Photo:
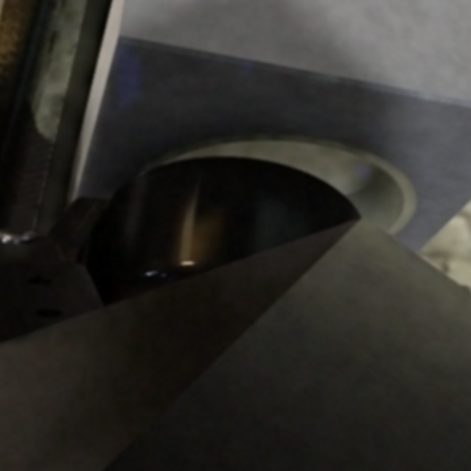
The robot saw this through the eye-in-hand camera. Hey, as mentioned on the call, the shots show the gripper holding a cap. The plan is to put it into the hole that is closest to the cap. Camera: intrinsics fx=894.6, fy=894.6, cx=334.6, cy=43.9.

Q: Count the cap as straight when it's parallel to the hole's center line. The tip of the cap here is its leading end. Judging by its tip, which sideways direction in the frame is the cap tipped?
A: Right
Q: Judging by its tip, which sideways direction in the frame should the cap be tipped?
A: Left
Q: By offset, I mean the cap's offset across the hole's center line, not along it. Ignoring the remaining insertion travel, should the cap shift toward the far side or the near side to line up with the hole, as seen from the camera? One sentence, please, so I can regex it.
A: It should shift toward the far side.
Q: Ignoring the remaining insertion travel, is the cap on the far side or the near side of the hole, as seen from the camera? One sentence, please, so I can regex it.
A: It is on the near side.
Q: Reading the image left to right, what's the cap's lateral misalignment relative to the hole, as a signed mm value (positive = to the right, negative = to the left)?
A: -6.4 mm
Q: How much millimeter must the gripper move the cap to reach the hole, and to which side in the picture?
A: 6.4 mm to the right
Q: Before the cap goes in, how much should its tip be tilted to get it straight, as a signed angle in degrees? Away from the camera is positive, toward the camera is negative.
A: -9°
